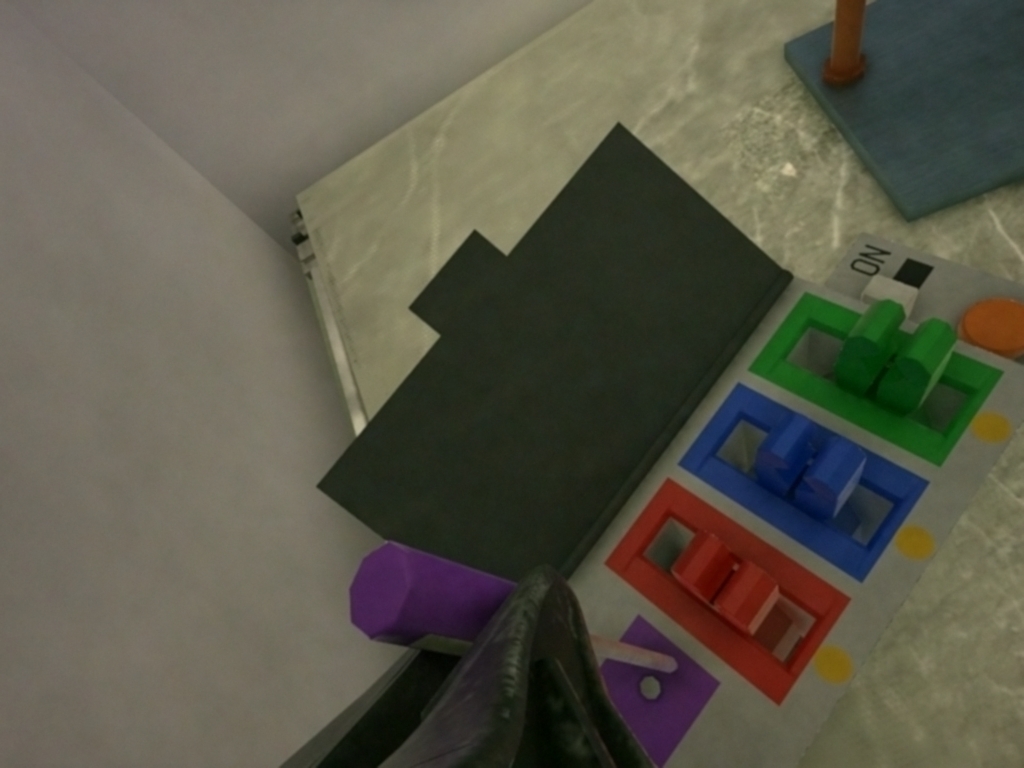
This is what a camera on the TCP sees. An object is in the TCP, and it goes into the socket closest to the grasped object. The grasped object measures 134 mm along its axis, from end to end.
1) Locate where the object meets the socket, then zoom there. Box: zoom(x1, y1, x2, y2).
zoom(600, 590, 740, 730)
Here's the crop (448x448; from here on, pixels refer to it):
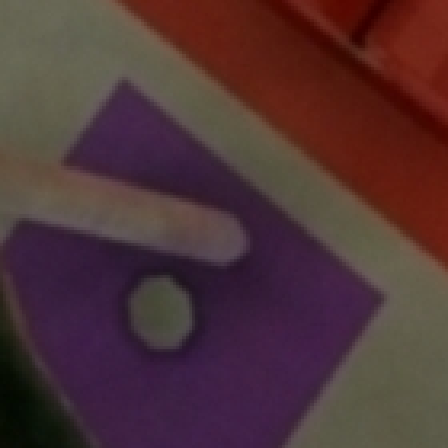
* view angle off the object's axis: 24 deg
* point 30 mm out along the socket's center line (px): (100, 311)
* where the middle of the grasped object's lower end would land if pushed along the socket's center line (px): (241, 243)
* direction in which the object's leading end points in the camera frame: [0.60, 0.43, 0.68]
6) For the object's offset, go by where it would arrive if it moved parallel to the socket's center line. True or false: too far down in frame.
False
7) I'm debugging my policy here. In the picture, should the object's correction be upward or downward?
Downward
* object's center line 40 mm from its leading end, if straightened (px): (172, 225)
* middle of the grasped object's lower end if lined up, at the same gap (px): (151, 312)
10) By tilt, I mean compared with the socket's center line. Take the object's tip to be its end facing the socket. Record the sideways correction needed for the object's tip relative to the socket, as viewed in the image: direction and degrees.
Left, 16°
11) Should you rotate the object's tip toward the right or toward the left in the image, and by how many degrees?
Toward the left, 16°
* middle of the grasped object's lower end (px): (236, 242)
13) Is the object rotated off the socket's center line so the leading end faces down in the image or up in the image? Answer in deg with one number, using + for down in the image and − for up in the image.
4
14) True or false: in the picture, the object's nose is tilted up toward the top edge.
False
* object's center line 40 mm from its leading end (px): (53, 194)
